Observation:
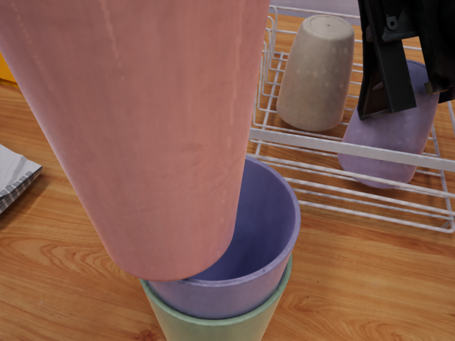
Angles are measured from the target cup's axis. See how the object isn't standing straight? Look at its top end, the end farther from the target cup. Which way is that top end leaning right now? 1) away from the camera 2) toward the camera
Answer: 1
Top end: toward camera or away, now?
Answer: away
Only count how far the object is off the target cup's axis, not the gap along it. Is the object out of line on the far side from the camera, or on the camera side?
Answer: On the camera side, 13.4 mm.
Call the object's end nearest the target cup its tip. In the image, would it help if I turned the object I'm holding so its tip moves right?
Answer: No
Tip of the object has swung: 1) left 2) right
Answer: 2
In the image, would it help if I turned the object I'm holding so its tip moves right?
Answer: No
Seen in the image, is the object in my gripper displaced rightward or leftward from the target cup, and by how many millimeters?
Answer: Leftward, 22.3 mm
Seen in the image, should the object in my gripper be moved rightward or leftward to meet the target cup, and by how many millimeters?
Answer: Rightward, 22.3 mm
